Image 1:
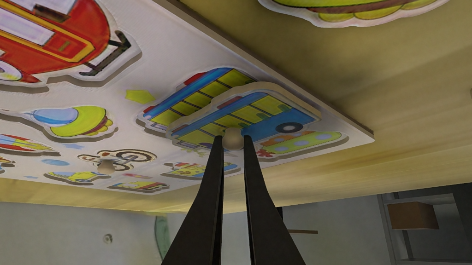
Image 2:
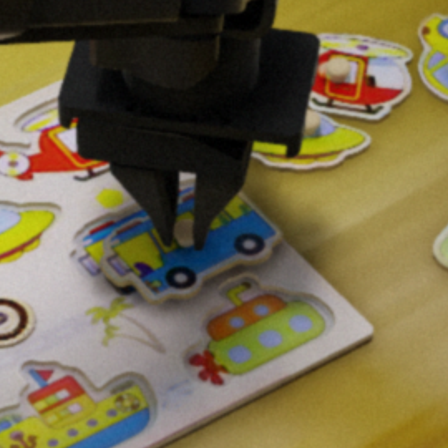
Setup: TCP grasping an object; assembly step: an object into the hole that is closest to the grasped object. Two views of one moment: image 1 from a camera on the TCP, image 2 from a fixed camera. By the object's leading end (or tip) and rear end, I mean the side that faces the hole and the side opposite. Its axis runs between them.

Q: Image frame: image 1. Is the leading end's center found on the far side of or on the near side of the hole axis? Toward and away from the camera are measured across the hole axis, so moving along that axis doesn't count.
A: far side
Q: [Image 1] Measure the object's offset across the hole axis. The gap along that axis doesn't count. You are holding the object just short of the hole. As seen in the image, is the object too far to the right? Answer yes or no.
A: Yes
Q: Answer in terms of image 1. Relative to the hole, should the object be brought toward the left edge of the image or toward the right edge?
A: It should be brought toward the left edge.
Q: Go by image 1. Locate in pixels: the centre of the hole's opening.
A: (205, 117)
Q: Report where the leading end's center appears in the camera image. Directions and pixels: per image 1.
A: (234, 125)
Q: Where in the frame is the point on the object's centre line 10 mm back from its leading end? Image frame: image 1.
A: (234, 143)
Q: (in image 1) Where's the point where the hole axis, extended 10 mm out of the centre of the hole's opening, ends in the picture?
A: (205, 135)
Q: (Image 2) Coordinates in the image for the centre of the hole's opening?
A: (157, 238)
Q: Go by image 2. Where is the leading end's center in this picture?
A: (186, 247)
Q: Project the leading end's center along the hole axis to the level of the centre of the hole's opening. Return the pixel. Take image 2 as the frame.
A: (186, 251)
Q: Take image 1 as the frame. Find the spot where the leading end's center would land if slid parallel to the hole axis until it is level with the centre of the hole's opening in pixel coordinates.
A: (234, 121)
